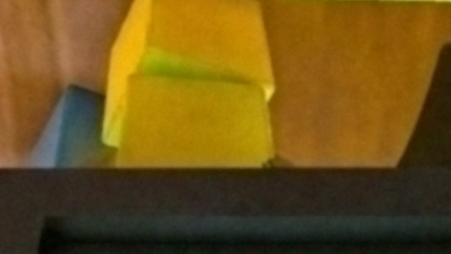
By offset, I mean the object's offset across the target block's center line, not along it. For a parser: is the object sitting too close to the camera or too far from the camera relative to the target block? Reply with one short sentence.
It is too far from the camera.
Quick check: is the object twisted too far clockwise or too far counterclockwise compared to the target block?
counterclockwise
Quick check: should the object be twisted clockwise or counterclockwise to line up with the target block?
clockwise
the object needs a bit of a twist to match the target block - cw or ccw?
cw
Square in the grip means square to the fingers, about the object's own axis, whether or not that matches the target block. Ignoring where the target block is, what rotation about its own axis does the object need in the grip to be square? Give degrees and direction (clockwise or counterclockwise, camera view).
7.6° counterclockwise
